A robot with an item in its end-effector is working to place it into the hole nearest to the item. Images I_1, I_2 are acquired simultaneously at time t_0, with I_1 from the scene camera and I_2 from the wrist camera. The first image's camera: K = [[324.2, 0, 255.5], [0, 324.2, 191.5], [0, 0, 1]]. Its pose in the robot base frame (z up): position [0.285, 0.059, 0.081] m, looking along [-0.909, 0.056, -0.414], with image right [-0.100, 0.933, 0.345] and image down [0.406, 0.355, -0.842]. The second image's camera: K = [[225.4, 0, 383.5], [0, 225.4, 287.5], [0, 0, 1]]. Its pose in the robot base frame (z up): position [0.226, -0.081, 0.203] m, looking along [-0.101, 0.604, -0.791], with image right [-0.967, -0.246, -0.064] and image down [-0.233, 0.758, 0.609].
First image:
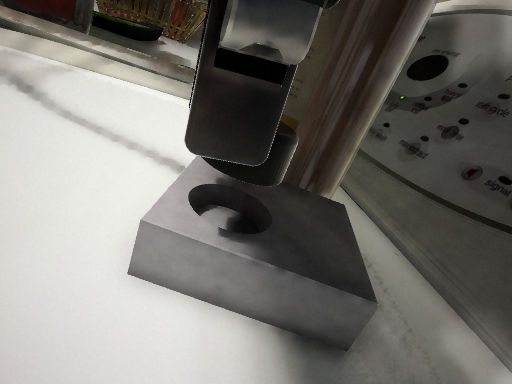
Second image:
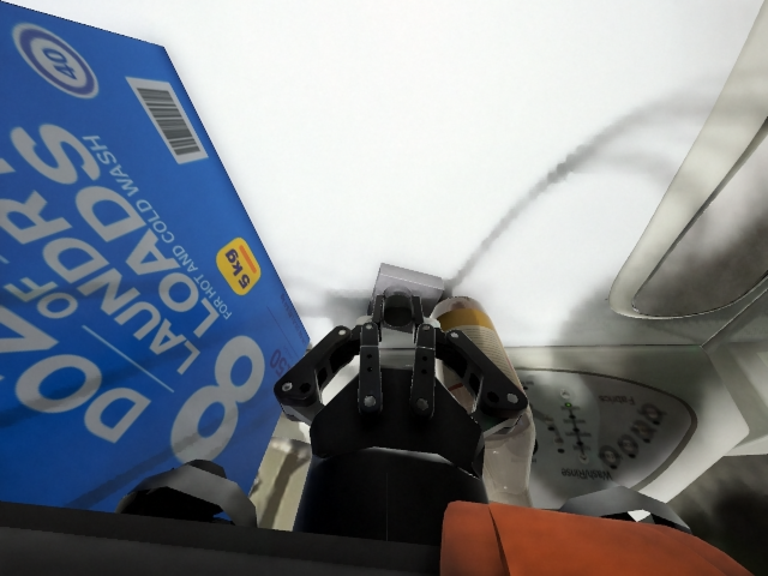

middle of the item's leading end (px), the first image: (240, 162)
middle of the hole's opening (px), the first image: (231, 206)
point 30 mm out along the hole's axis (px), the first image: (262, 125)
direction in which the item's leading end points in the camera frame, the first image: [-0.38, 0.84, 0.40]
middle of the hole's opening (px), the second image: (397, 296)
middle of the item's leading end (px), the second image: (397, 305)
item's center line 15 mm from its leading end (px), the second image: (397, 317)
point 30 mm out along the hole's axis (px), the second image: (397, 317)
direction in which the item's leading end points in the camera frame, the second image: [0.06, -0.64, 0.77]
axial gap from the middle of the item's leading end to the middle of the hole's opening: 16.2 mm
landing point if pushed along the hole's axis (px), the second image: (398, 295)
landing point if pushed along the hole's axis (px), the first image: (225, 204)
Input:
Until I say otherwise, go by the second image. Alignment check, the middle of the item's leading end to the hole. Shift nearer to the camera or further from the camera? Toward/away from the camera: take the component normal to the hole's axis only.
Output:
further
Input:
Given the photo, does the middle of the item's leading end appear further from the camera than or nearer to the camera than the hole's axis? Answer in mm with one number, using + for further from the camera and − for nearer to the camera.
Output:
-2.2
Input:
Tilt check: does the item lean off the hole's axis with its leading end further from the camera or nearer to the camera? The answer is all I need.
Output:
nearer
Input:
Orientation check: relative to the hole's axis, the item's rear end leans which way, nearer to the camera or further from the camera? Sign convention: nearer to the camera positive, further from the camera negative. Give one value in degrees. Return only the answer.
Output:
-2
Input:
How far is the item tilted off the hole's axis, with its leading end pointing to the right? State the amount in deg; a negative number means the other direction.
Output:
0
